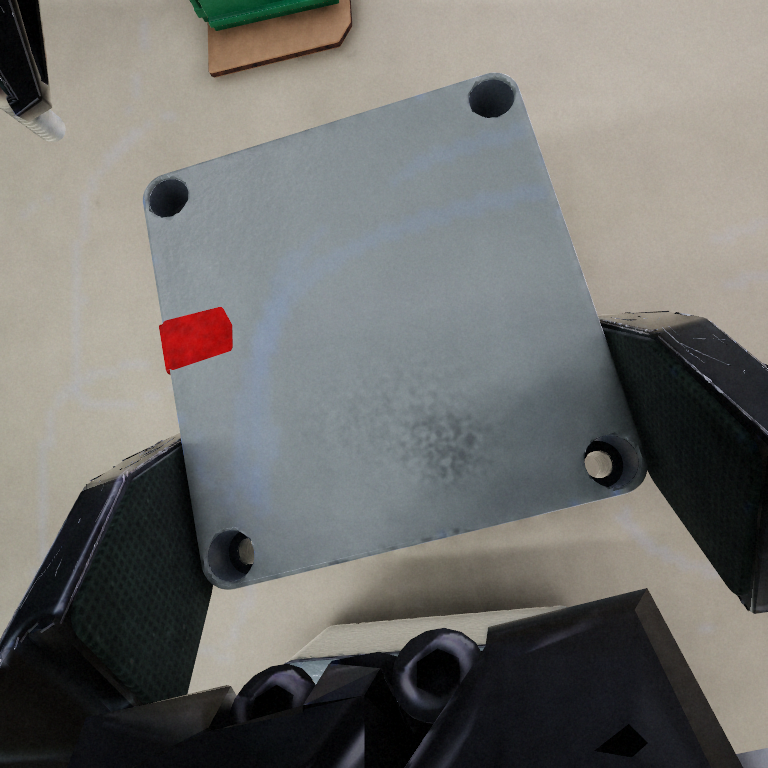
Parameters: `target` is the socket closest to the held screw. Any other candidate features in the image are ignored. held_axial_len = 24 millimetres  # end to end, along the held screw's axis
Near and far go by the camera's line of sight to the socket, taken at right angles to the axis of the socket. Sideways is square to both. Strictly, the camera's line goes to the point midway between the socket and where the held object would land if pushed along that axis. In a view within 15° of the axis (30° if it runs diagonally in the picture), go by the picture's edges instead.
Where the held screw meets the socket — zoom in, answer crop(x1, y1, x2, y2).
crop(0, 0, 300, 300)
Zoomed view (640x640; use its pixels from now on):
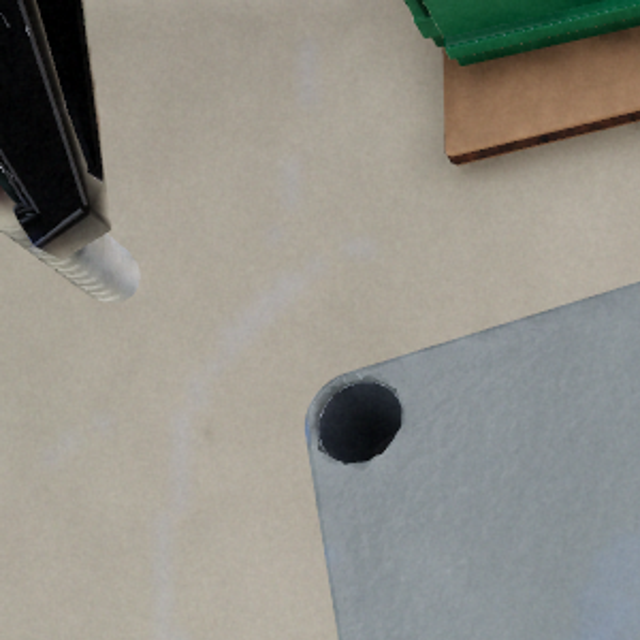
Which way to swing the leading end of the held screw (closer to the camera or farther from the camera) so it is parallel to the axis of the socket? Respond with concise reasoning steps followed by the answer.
If it were straight, the held screw would be seen about 49° from end-on
It's seen about 37° from end-on
Its tail end leans 49 - 37 = 12° closer to the camera, so its leading end points farther from the camera
Final answer: closer
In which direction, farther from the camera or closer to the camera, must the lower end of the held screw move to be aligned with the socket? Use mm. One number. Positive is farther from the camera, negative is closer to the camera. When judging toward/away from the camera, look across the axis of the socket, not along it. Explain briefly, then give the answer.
Leading end at [117, 279], socket at [357, 419]
Gap along the axis ≈ 22.8 mm
Pushed straight in, it lands at [297, 432]
Its miss has a component of 35.3 px farther from the camera
Scale that way ≈ 9.53 px/mm
Offset = 35.3 / 9.53 = 3.7 mm
Final answer: -3.7
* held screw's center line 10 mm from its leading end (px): [24, 208]
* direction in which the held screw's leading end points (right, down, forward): [0.02, 0.02, 1.00]
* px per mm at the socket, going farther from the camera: 9.6
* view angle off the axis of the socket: 40 degrees
